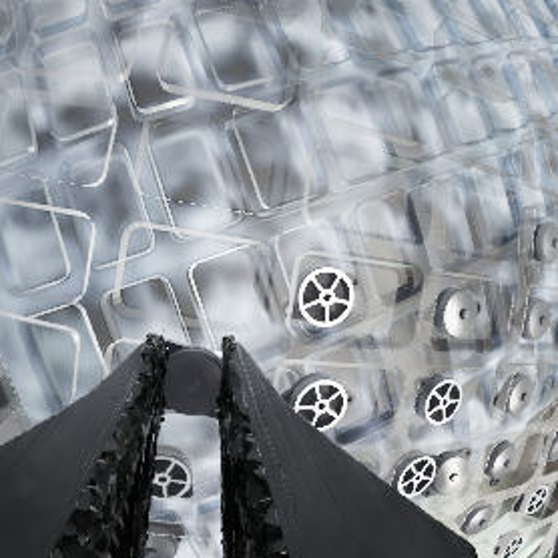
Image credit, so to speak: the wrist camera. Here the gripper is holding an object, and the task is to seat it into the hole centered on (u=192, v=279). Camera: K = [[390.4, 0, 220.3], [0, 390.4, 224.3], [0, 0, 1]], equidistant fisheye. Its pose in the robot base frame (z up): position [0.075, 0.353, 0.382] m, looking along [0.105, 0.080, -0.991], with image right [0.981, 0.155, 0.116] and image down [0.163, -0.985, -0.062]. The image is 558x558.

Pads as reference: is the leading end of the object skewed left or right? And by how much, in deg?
Left, 1°

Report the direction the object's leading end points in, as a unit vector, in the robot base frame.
[0.07, -0.02, -1.00]

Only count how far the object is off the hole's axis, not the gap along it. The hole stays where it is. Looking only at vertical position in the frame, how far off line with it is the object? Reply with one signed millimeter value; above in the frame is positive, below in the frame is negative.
-27.3 mm

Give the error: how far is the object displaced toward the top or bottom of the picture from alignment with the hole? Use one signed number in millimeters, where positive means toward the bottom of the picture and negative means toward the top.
+27.3 mm

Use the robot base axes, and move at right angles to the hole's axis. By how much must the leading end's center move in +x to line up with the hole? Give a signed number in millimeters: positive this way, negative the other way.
-4.0

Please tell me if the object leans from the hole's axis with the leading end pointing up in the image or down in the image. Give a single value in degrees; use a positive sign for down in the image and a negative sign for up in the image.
2

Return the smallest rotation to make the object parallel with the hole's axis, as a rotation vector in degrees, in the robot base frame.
[1, 4, 0]

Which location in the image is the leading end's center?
[192, 378]

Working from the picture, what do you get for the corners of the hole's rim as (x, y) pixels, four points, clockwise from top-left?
[123, 217], [276, 242], [260, 337], [108, 314]

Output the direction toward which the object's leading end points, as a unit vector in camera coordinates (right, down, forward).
[-0.05, 0.09, 0.99]

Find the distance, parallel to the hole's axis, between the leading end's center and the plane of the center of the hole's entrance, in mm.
Can't tell exactly when looking along the axis: roughly 0 to 8 mm. A look from the side would settle it.

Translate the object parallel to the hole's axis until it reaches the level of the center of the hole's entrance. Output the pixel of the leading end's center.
[192, 376]

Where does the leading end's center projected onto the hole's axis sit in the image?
[192, 279]

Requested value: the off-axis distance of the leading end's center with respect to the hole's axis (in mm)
27.3 mm
